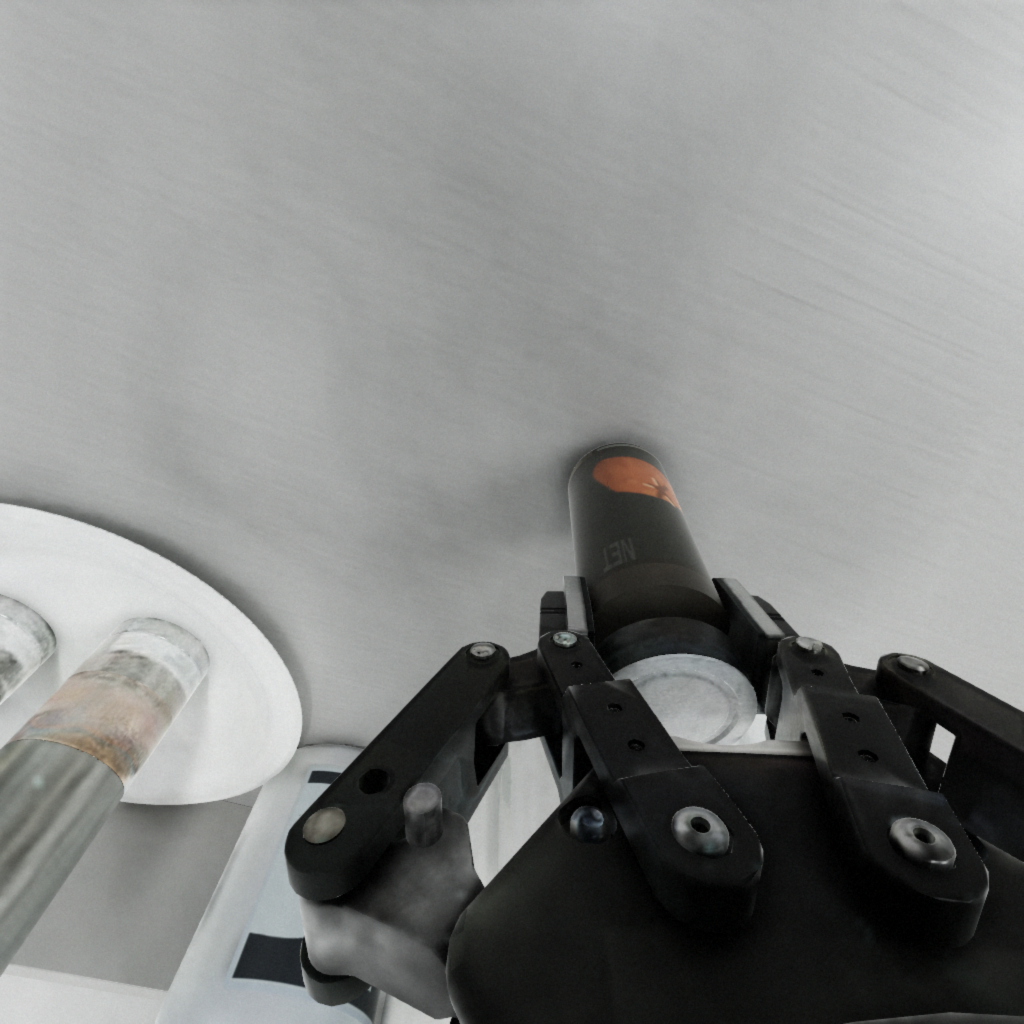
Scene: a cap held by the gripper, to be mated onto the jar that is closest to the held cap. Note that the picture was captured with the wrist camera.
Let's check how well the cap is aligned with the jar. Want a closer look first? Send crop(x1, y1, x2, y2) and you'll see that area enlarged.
crop(490, 530, 770, 810)
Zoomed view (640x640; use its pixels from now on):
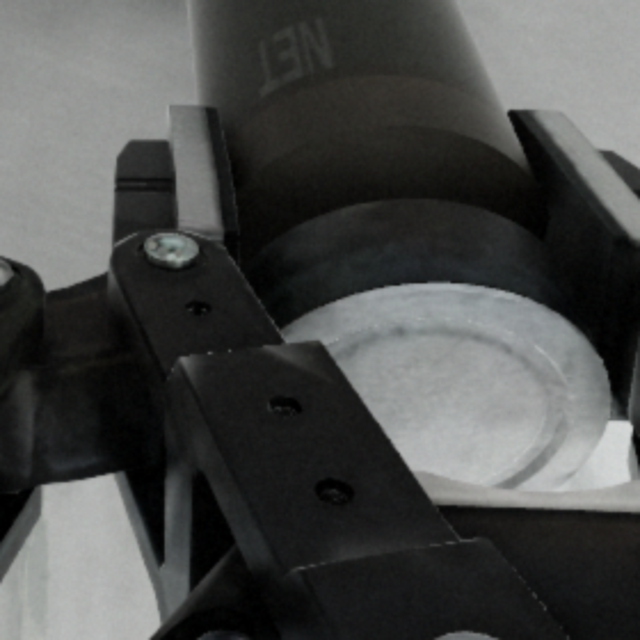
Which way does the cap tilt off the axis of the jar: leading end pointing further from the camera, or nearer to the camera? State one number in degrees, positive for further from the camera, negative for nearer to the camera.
0
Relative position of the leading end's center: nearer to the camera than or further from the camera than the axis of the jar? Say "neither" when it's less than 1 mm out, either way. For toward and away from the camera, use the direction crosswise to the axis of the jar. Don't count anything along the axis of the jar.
Further
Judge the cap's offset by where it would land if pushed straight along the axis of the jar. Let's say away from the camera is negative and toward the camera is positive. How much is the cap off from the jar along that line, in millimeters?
-3.4 mm
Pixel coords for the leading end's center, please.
(391, 329)
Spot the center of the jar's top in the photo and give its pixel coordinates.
(378, 254)
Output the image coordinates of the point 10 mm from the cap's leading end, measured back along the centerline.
(410, 400)
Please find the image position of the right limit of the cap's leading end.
(572, 296)
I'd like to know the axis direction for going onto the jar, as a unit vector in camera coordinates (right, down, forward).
[0.04, -0.53, 0.85]
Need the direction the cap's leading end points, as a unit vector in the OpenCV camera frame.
[0.04, -0.52, 0.85]
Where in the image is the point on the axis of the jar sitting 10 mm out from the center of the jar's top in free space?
(394, 319)
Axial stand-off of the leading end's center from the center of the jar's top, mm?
8.4 mm
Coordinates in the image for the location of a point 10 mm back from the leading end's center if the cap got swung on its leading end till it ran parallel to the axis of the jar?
(409, 401)
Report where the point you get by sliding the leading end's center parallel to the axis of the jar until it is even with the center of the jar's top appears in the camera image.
(378, 274)
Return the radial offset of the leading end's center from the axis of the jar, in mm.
3.5
